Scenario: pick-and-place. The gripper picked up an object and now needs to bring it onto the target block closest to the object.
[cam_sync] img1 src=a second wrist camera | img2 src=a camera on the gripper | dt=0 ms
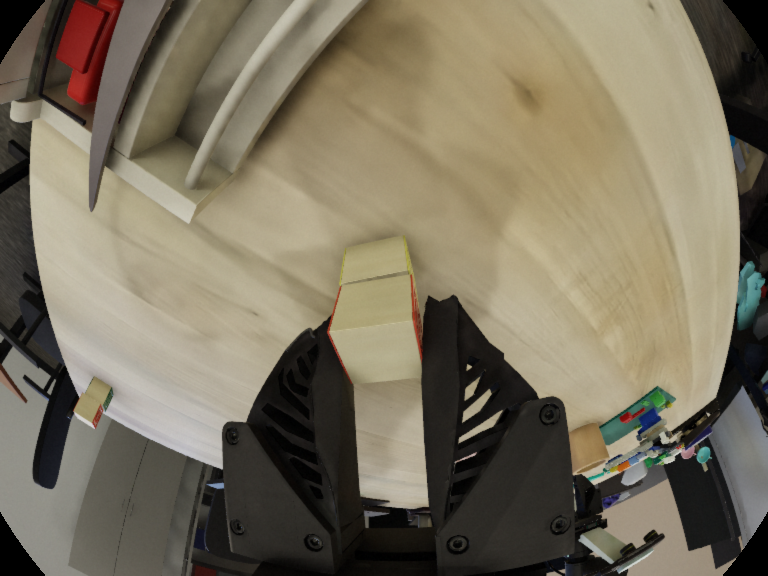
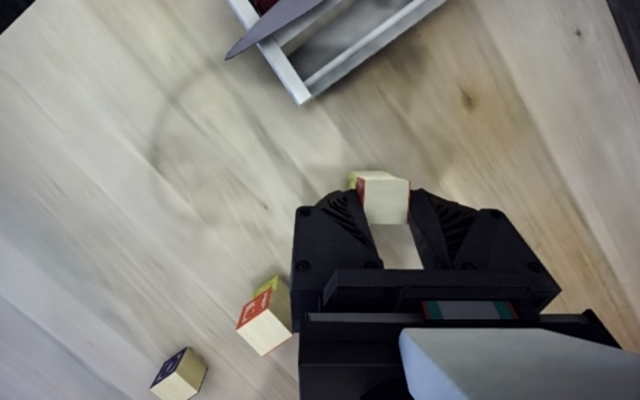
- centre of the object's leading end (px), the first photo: [383, 307]
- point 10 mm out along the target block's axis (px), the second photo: [377, 198]
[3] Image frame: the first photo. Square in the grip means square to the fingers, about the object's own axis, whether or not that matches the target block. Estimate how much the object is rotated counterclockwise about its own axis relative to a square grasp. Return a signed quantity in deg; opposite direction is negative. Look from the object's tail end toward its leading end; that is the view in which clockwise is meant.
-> 0
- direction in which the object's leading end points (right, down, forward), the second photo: [-0.03, -0.14, 0.99]
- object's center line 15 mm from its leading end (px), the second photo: [381, 199]
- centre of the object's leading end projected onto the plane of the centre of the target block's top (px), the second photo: [374, 195]
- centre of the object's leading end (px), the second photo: [376, 196]
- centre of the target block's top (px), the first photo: [381, 302]
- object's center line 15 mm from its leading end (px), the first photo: [381, 330]
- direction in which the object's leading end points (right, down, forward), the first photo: [0.04, -0.56, 0.83]
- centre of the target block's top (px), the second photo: [374, 195]
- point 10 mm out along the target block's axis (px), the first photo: [382, 318]
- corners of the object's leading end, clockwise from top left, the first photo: [340, 285], [412, 273], [422, 327], [358, 336]
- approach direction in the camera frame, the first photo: [-0.01, -0.64, 0.77]
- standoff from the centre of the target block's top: 3.8 mm
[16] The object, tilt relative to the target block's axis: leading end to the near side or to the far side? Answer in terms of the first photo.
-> far side
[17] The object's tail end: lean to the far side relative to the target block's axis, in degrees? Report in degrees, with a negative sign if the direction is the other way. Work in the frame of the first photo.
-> -6
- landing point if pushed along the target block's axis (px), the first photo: [382, 301]
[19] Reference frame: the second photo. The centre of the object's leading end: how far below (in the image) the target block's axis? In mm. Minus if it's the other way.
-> -0.3
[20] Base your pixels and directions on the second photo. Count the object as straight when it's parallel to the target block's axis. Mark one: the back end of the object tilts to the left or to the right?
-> left
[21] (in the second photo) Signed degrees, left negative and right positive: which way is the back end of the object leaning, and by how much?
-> -2°
